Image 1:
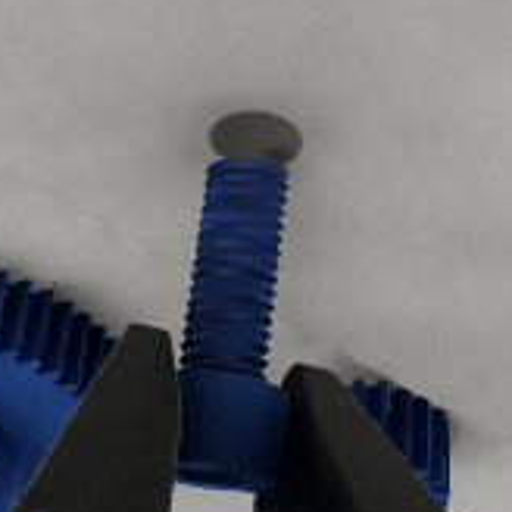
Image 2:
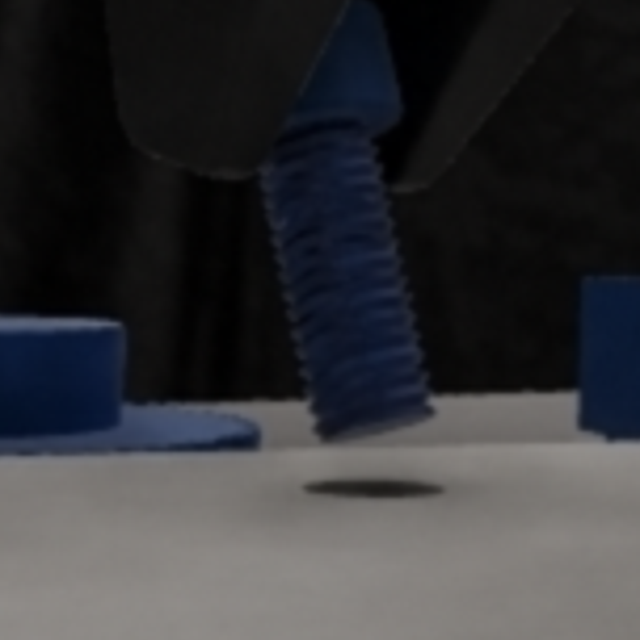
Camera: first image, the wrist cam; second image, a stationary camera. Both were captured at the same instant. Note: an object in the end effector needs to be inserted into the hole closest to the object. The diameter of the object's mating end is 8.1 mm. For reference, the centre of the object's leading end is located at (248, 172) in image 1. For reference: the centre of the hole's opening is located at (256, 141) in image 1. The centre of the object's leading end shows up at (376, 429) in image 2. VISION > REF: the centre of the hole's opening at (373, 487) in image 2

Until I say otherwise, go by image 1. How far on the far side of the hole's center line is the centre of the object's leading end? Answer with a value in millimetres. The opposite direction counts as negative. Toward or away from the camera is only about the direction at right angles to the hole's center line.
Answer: 0

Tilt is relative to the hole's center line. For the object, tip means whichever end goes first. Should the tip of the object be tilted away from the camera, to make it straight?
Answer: Yes

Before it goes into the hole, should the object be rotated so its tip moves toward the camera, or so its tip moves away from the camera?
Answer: It should be rotated so its tip moves away from the camera.

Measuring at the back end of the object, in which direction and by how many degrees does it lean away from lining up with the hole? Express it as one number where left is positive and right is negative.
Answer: +2.2°

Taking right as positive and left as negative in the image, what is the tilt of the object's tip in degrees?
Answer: 2.2°
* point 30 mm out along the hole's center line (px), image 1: (229, 424)
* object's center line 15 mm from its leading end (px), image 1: (227, 328)
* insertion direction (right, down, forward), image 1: [0.06, -0.67, 0.74]
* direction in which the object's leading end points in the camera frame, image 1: [0.11, -0.86, 0.50]
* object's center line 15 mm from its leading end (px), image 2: (328, 208)
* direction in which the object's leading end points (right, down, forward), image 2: [0.23, 0.93, -0.29]
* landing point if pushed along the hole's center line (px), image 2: (374, 486)
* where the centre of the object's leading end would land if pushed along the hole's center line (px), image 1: (251, 142)

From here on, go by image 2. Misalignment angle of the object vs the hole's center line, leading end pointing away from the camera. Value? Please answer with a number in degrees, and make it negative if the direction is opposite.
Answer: -11.1

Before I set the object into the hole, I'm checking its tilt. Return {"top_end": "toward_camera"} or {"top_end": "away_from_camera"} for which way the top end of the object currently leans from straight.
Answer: {"top_end": "away_from_camera"}
